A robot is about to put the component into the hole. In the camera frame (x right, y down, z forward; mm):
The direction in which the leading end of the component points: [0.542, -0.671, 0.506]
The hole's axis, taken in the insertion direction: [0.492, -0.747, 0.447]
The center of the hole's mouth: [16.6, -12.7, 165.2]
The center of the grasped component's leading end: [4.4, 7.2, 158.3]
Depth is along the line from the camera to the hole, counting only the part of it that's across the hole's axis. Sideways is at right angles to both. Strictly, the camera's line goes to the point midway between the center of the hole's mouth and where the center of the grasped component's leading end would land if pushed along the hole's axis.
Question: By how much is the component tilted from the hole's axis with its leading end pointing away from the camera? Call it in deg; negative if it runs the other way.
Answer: 4.2
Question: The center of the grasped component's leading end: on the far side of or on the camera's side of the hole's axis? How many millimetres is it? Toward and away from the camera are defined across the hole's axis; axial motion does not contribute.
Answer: Far side, 4.3 mm
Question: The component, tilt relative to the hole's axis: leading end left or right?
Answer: Right
